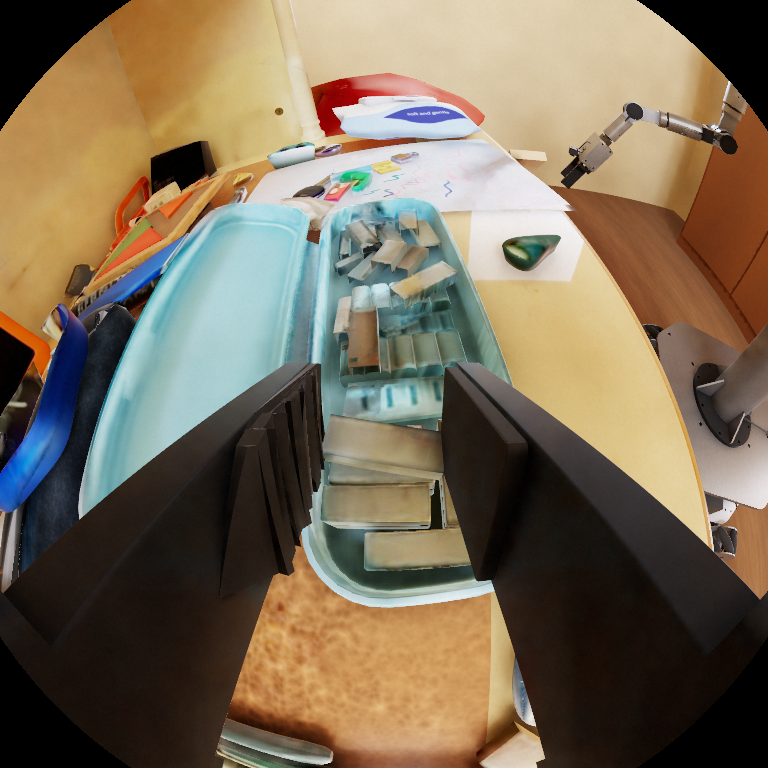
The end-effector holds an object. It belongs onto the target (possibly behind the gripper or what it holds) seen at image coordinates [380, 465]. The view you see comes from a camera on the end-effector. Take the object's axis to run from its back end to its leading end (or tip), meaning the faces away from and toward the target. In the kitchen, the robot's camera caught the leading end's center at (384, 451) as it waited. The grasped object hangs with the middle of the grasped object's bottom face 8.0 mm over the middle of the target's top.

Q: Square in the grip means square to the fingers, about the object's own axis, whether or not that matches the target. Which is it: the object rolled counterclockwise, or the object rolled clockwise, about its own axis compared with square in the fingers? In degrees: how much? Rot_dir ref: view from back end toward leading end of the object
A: 10° clockwise
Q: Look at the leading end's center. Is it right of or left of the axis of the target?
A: Right
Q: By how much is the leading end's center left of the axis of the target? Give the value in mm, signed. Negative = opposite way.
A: -3
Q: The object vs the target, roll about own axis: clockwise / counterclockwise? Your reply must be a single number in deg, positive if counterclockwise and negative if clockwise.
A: -9
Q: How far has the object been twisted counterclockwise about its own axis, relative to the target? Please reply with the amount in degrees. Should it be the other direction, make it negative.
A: -9
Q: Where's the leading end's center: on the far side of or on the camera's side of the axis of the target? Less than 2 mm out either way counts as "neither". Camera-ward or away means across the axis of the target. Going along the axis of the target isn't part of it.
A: neither
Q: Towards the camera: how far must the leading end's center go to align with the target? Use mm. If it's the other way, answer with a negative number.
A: 1
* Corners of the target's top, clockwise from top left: (329, 449), (434, 446), (435, 482), (326, 484)
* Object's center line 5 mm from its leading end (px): (384, 444)
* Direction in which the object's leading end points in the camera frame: [0.00, 0.56, 0.83]
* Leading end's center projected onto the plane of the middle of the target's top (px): (387, 460)
